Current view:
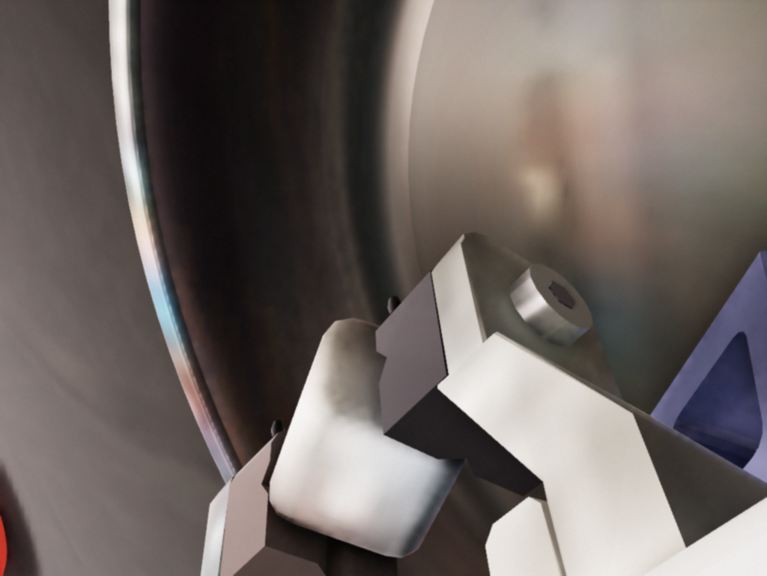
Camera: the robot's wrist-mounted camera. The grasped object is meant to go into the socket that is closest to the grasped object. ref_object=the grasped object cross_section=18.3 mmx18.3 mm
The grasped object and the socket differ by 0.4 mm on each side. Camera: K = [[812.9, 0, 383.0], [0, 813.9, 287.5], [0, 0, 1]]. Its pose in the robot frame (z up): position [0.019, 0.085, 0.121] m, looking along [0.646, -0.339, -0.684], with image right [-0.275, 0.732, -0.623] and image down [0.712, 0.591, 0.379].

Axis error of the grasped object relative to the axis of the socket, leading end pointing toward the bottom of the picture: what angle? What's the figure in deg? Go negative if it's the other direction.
0
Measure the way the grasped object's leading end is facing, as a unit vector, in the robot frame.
[0.01, 0.87, -0.49]
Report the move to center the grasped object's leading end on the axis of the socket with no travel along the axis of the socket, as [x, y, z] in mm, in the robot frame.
[-8.1, -4.8, -8.8]
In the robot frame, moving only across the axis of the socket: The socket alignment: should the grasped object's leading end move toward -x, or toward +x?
-x
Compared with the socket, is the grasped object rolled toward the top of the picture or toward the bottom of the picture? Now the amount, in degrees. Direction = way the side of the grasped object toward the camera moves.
up, 7°
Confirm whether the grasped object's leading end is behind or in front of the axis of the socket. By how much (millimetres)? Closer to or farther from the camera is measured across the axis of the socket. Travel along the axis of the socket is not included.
in front, 1.1 mm
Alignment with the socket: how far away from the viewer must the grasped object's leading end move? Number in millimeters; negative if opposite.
1.1
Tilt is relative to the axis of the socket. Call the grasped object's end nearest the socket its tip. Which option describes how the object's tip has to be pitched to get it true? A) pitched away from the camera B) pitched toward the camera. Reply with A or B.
B
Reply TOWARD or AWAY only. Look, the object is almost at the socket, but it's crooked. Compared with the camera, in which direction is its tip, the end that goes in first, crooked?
AWAY
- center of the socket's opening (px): [711, 433]
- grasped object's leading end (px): [449, 461]
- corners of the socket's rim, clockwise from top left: [743, 322], [766, 441], [677, 547], [670, 426]
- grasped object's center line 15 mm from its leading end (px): [324, 417]
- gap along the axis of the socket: 27.4 mm
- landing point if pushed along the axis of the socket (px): [682, 543]
